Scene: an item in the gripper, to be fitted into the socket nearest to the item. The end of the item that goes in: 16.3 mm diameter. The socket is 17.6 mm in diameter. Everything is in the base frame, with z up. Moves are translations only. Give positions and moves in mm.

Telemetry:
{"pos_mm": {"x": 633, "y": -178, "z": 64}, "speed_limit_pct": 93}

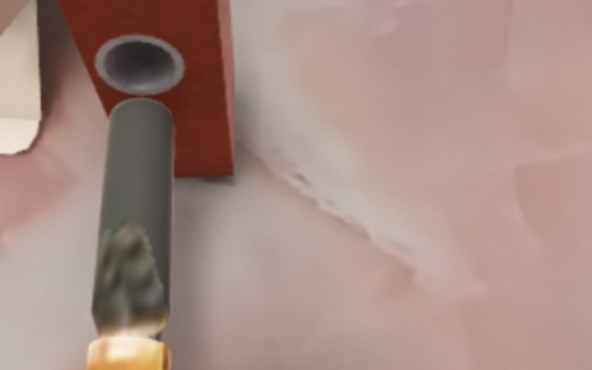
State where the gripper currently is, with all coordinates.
{"x": 633, "y": -178, "z": 64}
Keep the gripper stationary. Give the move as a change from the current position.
{"x": 0, "y": 0, "z": 0}
